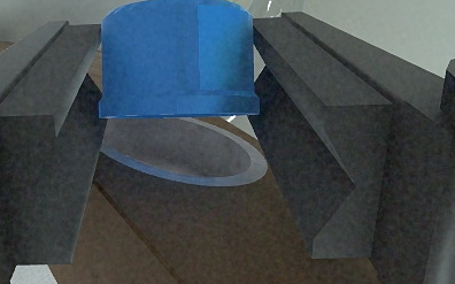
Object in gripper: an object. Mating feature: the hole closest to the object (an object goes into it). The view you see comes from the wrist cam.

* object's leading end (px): (178, 116)
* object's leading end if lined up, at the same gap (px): (185, 98)
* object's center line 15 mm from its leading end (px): (176, 43)
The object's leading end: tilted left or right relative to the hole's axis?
right
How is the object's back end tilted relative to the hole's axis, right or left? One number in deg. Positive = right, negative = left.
-15
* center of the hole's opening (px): (175, 141)
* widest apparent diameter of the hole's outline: 156 px
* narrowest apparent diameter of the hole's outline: 53 px
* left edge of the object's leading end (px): (99, 117)
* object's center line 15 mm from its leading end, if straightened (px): (195, 45)
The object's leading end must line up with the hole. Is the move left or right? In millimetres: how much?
0.6 mm right
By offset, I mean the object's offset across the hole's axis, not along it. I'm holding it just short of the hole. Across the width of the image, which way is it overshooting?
To the left.
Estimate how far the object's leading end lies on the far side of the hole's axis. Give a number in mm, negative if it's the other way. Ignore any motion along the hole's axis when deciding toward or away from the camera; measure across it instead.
-15.1
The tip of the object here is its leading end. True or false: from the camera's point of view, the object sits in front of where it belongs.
True
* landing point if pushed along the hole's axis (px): (166, 164)
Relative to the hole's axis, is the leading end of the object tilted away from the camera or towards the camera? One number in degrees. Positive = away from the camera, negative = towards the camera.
-18
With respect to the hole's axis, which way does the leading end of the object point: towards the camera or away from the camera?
towards
